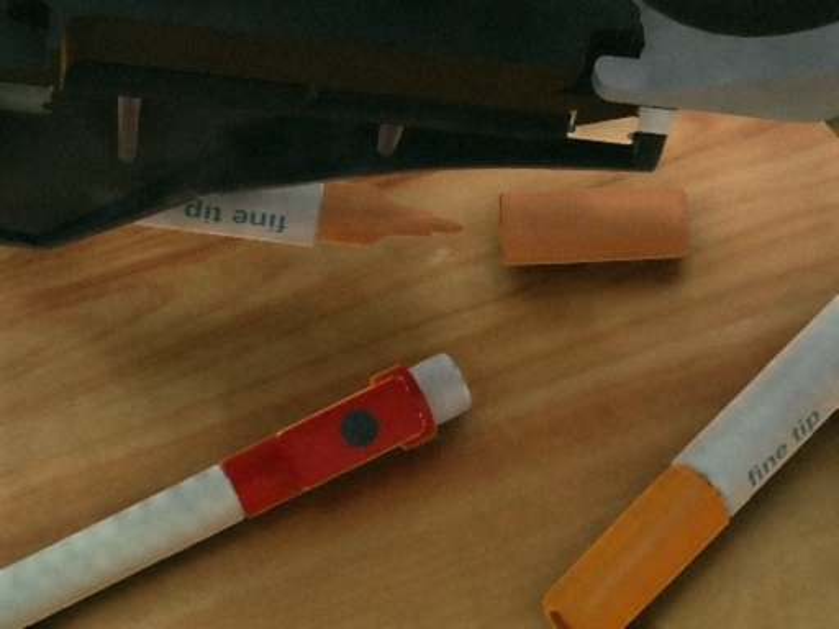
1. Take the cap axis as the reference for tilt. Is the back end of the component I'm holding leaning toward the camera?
Yes.
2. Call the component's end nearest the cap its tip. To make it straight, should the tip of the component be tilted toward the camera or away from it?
The tip should be tilted 8.6° toward the camera.
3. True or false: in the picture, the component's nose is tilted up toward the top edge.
False
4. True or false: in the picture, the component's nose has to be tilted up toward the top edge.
True
